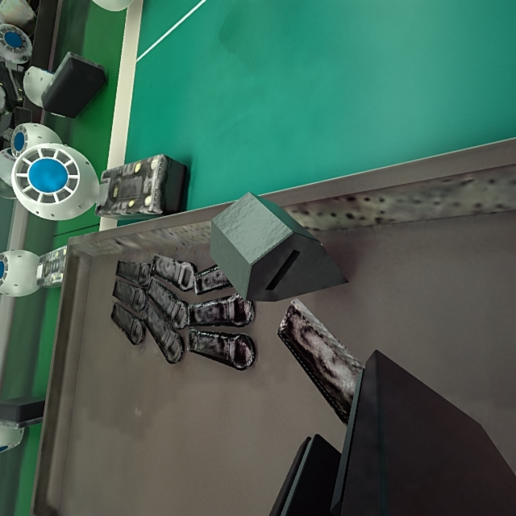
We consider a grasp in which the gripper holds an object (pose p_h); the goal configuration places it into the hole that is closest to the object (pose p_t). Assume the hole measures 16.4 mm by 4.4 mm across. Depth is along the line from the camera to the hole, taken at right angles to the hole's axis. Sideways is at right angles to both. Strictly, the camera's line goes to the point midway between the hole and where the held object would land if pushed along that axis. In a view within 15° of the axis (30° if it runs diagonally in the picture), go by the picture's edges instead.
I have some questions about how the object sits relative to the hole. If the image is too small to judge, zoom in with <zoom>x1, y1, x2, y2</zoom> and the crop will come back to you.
<zoom>180, 240, 380, 440</zoom>
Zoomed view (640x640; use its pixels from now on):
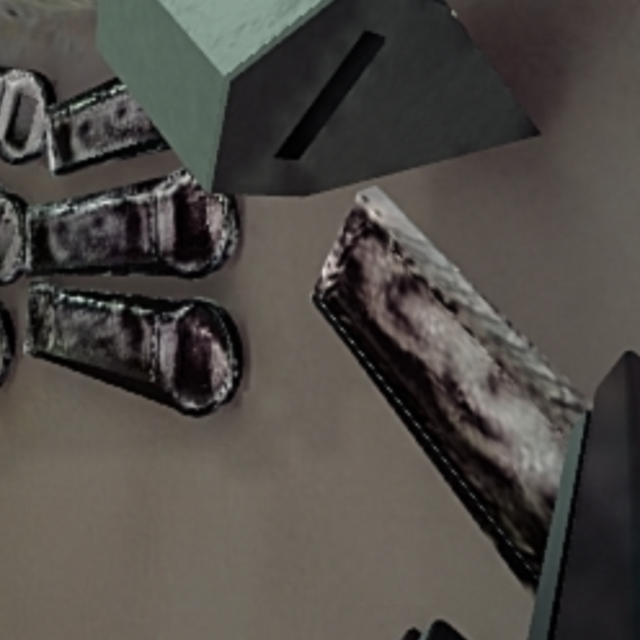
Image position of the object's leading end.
(341, 243)
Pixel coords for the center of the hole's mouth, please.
(330, 98)
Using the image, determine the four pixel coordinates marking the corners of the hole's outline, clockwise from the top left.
(364, 30), (389, 37), (298, 160), (272, 158)
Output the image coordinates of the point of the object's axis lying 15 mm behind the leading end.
(450, 370)
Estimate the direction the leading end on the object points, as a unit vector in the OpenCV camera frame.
[-0.56, -0.60, 0.57]
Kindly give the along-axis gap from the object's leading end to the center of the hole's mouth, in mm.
12.7 mm
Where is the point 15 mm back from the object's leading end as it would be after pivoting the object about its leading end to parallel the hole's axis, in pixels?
(449, 371)
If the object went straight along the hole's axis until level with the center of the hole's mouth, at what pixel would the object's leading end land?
(265, 152)
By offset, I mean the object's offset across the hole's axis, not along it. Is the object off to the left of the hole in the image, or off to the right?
It's off to the left.
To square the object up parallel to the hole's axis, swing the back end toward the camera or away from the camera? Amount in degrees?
0 degrees
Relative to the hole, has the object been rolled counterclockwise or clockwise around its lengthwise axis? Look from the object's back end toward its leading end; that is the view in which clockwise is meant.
Counterclockwise
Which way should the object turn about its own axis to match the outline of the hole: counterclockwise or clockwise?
Clockwise
